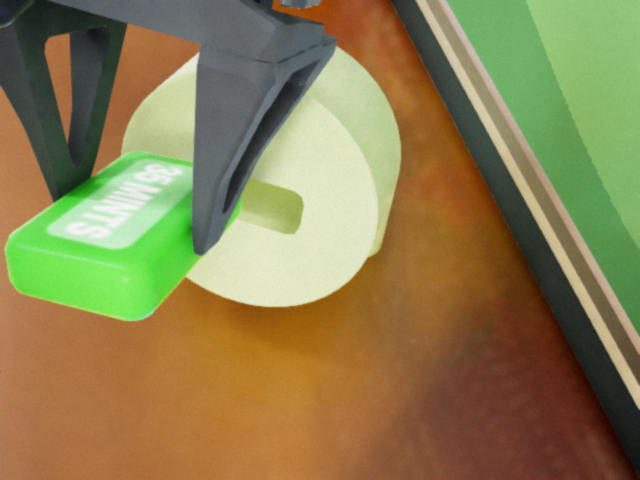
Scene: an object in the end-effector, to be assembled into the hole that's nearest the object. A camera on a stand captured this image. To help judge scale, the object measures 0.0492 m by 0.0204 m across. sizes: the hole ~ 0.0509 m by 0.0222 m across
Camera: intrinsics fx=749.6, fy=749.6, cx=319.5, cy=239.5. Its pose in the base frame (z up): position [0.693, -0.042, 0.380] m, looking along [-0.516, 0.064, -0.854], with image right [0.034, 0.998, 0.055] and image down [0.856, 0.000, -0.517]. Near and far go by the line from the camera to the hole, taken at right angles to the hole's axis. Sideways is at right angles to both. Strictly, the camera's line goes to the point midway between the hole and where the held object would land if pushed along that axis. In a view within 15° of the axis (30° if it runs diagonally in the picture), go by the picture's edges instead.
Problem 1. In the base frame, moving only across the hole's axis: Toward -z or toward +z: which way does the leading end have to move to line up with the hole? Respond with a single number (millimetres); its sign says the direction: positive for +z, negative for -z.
-16

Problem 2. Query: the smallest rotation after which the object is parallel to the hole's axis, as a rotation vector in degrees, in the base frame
[0, 5, 3]

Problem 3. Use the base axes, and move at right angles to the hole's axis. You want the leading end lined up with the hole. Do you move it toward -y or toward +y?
+y

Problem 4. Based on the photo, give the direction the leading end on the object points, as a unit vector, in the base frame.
[-0.81, 0.35, -0.46]

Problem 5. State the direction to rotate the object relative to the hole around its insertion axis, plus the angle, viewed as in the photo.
clockwise, 7°

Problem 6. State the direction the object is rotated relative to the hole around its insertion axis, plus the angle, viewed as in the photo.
counterclockwise, 7°

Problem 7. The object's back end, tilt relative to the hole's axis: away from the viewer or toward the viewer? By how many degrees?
3° toward

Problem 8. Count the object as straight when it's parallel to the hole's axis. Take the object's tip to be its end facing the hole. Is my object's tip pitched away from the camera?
Yes.

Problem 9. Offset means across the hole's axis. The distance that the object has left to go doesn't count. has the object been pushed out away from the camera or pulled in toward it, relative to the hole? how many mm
pulled in toward the camera, 9 mm

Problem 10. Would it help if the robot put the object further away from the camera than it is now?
Yes

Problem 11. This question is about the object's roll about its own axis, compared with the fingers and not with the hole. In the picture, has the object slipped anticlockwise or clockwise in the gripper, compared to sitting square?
anticlockwise

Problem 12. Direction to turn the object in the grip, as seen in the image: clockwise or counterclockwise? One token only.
clockwise

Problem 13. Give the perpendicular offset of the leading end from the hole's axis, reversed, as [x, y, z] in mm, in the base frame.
[12.2, 13.0, -16.3]

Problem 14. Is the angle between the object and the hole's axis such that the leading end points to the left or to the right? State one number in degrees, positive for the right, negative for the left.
5

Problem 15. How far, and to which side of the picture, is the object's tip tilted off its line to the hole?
5° to the right

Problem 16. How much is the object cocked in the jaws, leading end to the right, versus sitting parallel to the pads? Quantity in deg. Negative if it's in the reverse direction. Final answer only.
0
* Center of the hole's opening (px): [244, 199]
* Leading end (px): [188, 179]
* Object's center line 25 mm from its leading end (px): [157, 207]
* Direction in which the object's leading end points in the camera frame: [0.30, -0.46, 0.84]
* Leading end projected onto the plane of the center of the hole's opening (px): [211, 152]
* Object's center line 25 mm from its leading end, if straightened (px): [159, 212]
